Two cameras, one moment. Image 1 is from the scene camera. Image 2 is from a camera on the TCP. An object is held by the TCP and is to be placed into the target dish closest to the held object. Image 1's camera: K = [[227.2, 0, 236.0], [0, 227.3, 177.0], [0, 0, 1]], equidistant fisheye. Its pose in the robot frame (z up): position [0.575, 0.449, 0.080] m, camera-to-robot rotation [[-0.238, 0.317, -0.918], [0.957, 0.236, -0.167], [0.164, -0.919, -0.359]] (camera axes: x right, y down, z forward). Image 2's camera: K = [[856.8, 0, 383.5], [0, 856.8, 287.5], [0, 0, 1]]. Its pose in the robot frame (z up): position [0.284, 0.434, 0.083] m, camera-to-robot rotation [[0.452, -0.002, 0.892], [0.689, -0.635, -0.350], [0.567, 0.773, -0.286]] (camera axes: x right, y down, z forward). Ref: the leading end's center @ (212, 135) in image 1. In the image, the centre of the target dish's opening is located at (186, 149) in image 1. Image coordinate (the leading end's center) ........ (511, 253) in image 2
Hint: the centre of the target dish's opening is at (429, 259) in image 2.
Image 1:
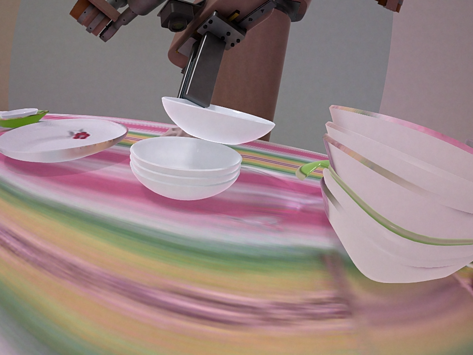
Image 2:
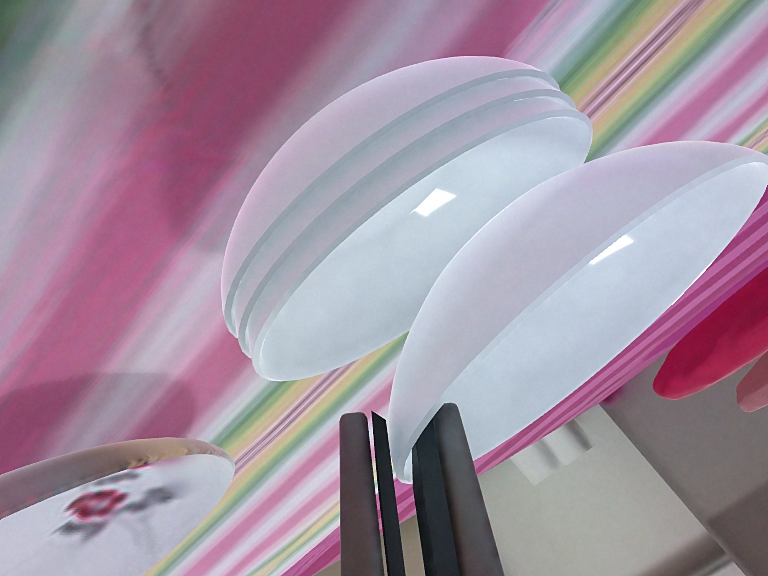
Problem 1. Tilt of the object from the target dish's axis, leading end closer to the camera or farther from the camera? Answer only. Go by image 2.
Farther
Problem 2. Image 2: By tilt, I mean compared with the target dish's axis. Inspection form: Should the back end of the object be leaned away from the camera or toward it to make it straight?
The back end should be leaned 4° away from the camera.
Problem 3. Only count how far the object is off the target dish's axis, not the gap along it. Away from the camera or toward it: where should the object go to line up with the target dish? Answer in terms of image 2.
Away from it
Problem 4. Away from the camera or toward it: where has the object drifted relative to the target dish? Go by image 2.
Toward it
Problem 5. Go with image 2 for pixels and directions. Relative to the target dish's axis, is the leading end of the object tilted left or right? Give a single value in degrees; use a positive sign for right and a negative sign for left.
-3
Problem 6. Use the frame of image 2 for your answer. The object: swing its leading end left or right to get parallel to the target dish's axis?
Right
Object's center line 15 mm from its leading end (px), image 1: (217, 114)
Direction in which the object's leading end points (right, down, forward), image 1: [-0.25, 0.91, 0.32]
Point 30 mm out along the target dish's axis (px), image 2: (525, 384)
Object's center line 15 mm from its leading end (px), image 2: (568, 316)
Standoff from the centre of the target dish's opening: 12 mm
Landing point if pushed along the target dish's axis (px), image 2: (471, 203)
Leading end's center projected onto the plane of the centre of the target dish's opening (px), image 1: (210, 151)
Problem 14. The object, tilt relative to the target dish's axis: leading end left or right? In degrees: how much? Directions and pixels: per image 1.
Left, 5°
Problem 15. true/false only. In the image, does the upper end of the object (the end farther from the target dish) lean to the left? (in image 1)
false
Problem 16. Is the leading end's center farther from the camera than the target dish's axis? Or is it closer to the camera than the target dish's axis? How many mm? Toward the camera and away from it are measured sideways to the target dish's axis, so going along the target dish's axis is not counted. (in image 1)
Farther, 2 mm
